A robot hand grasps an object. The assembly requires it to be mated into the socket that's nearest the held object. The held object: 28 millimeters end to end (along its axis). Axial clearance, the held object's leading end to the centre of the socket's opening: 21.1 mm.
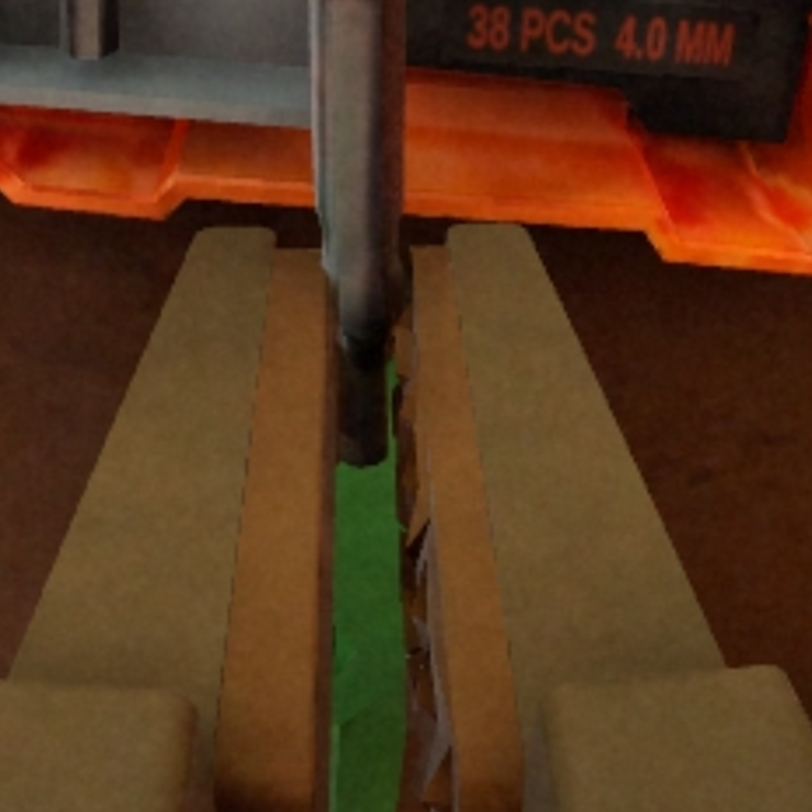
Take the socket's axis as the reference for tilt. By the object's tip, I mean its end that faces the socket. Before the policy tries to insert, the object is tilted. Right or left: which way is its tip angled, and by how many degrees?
Right, 4 degrees
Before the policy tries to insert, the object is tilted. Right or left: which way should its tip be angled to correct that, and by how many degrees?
Left, 4 degrees
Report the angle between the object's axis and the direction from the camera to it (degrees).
52
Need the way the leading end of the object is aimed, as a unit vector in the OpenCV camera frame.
[0.01, 0.92, 0.39]
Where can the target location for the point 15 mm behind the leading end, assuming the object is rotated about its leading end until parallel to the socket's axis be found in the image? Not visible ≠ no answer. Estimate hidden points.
(379,223)
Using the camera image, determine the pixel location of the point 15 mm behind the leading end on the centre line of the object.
(359,222)
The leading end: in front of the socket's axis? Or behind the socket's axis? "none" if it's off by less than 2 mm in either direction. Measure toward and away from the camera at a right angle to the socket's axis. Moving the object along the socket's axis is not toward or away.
in front
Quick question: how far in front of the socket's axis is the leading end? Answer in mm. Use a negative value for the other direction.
+3.7
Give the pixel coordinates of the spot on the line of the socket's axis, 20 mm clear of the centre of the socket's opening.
(324,430)
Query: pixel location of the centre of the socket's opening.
(314,650)
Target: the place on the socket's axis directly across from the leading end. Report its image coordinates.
(324,415)
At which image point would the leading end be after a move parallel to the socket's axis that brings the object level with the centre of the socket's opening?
(346,691)
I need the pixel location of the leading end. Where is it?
(363,456)
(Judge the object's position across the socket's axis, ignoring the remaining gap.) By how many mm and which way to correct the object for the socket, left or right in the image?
2.4 mm left
